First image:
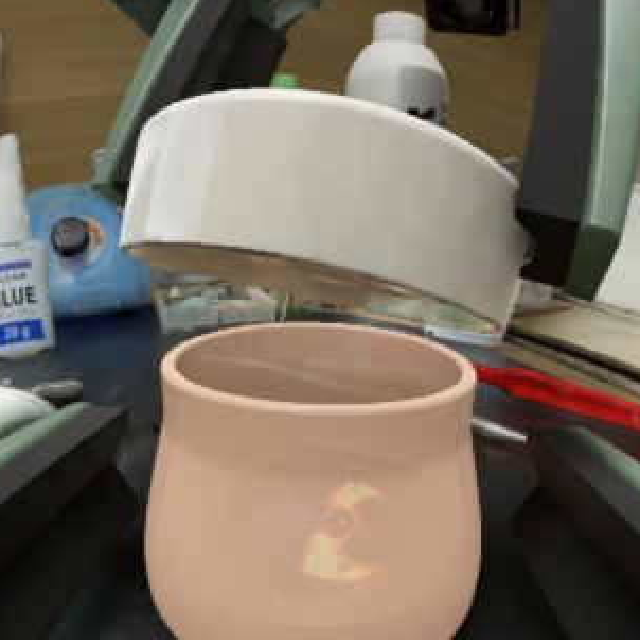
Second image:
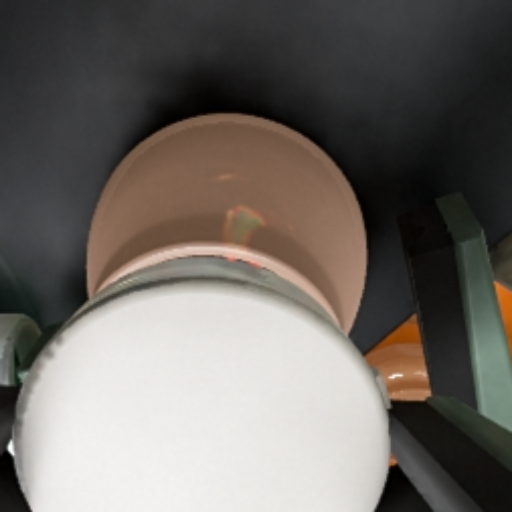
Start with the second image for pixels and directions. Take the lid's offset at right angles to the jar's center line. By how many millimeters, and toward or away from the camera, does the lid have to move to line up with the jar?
3 mm toward the camera.

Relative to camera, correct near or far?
Near

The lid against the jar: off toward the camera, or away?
away

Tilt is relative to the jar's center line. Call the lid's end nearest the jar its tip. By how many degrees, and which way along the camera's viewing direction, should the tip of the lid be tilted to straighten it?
16° toward the camera

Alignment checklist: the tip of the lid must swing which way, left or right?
right

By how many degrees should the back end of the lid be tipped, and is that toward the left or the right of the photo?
3°, toward the left.
